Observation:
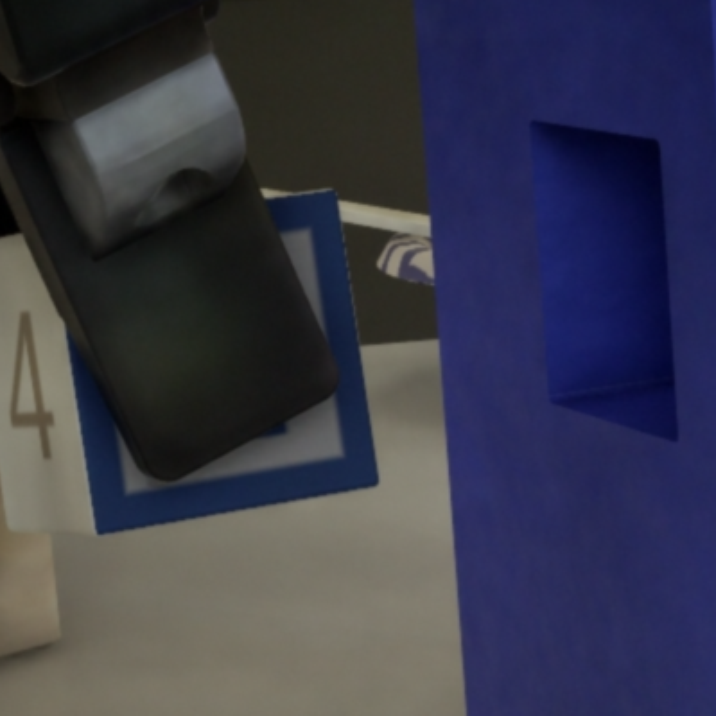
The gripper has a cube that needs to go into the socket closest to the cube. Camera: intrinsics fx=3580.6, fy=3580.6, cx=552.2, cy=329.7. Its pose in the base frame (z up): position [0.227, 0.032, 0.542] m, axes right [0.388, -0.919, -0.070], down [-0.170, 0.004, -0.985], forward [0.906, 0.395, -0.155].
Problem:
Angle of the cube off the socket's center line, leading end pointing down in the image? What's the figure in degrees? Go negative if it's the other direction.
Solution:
-1
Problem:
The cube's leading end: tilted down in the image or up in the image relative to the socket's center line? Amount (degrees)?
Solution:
Up, 1°
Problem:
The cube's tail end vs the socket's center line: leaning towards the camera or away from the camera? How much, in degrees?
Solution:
Towards, 1°
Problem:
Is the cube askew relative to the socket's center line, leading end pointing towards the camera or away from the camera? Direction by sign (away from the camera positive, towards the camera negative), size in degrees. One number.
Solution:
+1
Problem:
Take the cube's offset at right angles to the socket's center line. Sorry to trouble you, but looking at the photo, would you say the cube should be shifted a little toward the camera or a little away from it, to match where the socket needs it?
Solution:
toward
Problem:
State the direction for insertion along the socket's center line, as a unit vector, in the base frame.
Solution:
[0.74, -0.67, 0.00]
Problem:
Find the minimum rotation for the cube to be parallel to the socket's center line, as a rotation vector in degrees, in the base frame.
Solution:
[0, 1, -1]
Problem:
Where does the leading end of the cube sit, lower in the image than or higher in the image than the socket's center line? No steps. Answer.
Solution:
Lower
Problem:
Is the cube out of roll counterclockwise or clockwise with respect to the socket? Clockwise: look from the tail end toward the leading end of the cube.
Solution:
Counterclockwise
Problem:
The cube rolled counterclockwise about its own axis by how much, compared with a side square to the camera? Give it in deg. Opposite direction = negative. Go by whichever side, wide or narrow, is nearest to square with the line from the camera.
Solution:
-1
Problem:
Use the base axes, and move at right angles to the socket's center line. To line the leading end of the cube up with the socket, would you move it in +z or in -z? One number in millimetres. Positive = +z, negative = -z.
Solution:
+2.9
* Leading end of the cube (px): [306, 342]
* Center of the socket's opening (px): [601, 276]
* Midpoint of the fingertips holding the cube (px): [178, 419]
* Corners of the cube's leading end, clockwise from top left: [234, 207], [338, 187], [383, 487], [276, 485]
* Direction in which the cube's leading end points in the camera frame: [0.89, -0.14, 0.42]
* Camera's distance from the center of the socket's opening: 38.0 cm
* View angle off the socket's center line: 65°
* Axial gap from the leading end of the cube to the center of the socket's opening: 33.1 mm
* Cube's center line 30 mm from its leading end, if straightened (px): [25, 381]
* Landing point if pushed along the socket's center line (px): [595, 301]
